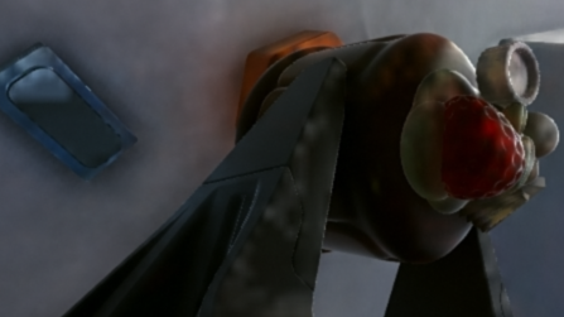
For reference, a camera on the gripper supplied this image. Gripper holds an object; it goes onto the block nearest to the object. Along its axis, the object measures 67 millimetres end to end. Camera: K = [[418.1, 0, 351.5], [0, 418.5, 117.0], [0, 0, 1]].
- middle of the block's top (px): (320, 106)
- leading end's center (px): (326, 146)
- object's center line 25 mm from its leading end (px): (385, 145)
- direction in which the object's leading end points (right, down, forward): [-0.69, 0.06, 0.72]
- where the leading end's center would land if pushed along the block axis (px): (299, 136)
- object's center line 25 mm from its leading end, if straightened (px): (383, 168)

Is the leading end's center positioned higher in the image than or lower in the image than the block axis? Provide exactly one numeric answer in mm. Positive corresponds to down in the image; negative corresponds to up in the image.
12

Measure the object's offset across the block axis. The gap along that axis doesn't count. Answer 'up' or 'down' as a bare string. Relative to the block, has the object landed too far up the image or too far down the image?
down

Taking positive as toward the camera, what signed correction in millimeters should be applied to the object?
-4 mm

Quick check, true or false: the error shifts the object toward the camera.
True

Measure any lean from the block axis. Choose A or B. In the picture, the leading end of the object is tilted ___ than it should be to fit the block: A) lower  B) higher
A

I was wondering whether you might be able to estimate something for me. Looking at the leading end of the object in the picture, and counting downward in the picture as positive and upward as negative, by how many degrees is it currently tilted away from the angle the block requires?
+14.2°
